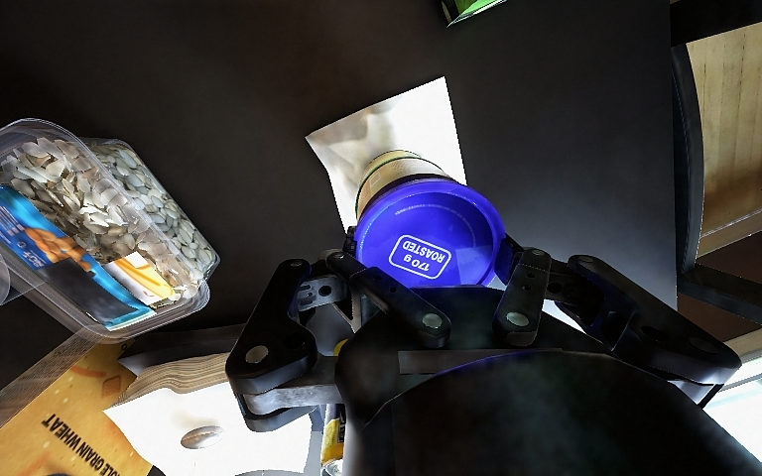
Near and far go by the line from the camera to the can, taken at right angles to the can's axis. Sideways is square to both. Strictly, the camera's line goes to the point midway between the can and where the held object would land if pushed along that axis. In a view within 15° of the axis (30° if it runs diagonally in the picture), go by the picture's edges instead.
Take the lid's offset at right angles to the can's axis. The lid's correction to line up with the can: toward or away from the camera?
Toward

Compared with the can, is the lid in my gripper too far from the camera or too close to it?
It's too far from the camera.

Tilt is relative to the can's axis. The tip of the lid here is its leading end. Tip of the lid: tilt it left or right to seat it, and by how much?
Left by 2.7°
